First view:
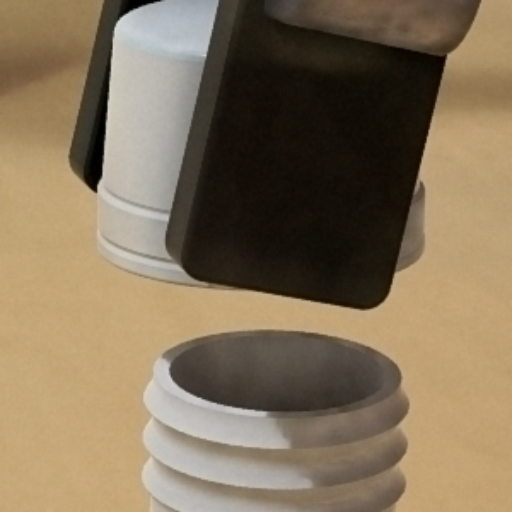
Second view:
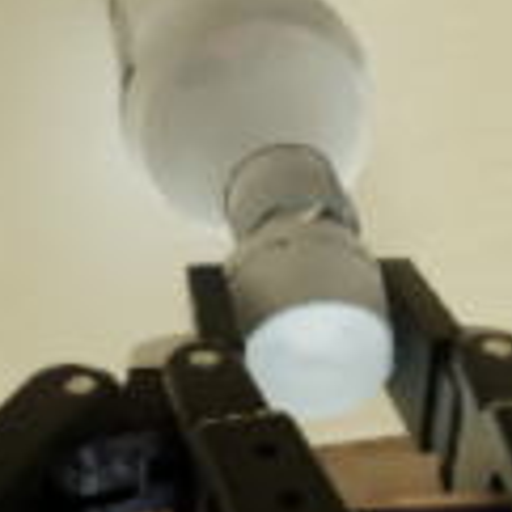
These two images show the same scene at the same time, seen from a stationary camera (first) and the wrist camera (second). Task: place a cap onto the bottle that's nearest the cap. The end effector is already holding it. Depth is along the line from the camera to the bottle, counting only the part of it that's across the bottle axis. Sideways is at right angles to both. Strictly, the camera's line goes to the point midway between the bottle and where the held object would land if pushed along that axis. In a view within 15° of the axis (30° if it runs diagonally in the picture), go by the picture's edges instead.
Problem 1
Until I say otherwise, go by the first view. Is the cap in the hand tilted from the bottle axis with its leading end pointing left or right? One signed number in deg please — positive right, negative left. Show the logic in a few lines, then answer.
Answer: Leading end at (260, 249)
10 mm back along its center line: (261, 151)
If it were straight, that would be at (263, 153)
The difference has a component of 2.3 px left
At about 10.06 px/mm, that's 2.3 / 10.06 = 0.2 mm
Its back end leans asin(0.2 / 10) = 1° that way, so its leading end points right
=> 1

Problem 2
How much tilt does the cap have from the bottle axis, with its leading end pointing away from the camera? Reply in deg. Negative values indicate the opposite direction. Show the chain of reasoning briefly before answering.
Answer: If it were straight, the cap would be seen about 71° from end-on
It's seen about 75° from end-on
Its back end leans 75 - 71 = 4° away from the camera, so its leading end points toward the camera
=> -4

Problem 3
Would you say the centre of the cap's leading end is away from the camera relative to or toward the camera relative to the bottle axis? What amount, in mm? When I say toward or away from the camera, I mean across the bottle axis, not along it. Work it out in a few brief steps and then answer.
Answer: The first view: leading end at (260, 249), bottle at (277, 372)
The second view: leading end at (296, 286), bottle at (302, 247)
Let g be the gap along the axis, d the offset away from the first view's camera, and s the offset to the right in the first view
s ≈ -2.0 mm
In the first view it looks 12.3 mm out along the axis: 0.94 g + 0.35 d = 12.3
In the second view it looks -4.0 mm across the axis (right is positive): -0.77 d + 0.64 s = -4.0
Solving: g = 11.8 mm, d = 3.5 mm
=> 3.5 mm away

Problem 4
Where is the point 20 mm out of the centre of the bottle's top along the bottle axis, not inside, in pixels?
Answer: (283, 183)

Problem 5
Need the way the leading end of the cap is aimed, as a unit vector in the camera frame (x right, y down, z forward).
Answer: [0.00, 0.96, 0.28]

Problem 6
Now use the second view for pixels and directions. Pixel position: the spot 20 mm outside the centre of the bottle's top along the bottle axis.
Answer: (326, 306)

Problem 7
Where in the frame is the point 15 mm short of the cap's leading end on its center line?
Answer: (308, 334)

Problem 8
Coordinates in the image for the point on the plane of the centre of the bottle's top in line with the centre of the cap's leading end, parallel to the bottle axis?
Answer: (283, 252)

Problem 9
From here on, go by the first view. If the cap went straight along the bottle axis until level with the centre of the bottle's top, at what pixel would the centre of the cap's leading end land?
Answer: (257, 359)
